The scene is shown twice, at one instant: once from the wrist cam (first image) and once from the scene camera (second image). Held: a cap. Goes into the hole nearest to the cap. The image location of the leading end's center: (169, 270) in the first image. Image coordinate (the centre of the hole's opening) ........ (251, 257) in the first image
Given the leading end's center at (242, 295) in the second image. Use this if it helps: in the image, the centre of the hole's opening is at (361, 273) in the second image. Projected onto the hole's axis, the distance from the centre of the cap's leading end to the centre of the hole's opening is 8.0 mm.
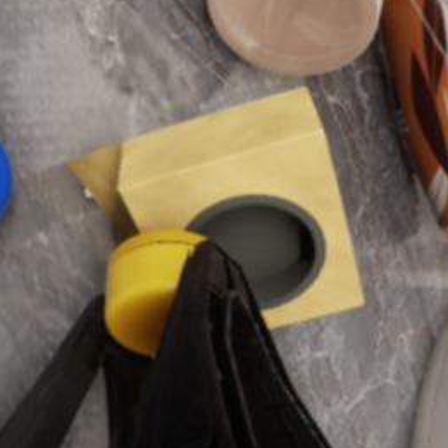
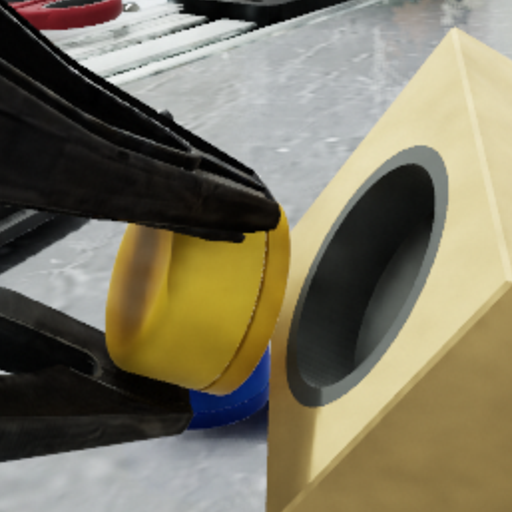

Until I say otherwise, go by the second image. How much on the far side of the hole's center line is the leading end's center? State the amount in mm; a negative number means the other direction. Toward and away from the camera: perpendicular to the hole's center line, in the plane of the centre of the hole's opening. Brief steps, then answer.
The second image: leading end at (242, 295), hole at (361, 273)
The first image: leading end at (169, 270), hole at (251, 257)
Let g be the gap along the axis, d the offset away from the second image's camera, and s the offset downward in the second image
s ≈ 10.2 mm
In the second image it looks 14.3 mm out along the axis: 0.92 g + 0.38 d - 0.01 s = 14.3
In the first image it looks 0.6 mm out along the axis: 0.64 g - 0.55 d + 0.54 s = 0.6
Solving: g = 8.1 mm, d = 18.3 mm
=> 18.3
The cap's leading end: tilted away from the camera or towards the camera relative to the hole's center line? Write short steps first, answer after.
Leading end at (242, 295)
10 mm back along its center line: (181, 278)
If it were straight, that would be at (183, 267)
The difference has a component of 1.6 px towards the camera
At about 1.73 px/mm, that's 1.6 / 1.73 = 0.9 mm
Its rear end leans asin(0.9 / 10) = 5° that way, so its leading end points away from the camera
=> Away
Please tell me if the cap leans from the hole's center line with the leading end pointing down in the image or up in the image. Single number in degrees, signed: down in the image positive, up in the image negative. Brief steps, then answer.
Leading end at (242, 295)
10 mm back along its center line: (181, 278)
If it were straight, that would be at (183, 267)
The difference has a component of 10.7 px down in the image
At about 6.86 px/mm, that's 10.7 / 6.86 = 1.6 mm
Its rear end leans asin(1.6 / 10) = 9° that way, so its leading end points up in the image
=> -9
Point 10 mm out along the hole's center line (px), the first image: (255, 282)
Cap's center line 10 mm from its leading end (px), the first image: (168, 303)
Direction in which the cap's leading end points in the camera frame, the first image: [0.00, -0.82, 0.58]
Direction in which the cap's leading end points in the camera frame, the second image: [0.88, 0.27, 0.38]
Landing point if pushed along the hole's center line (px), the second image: (287, 317)
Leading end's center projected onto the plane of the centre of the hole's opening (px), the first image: (169, 250)
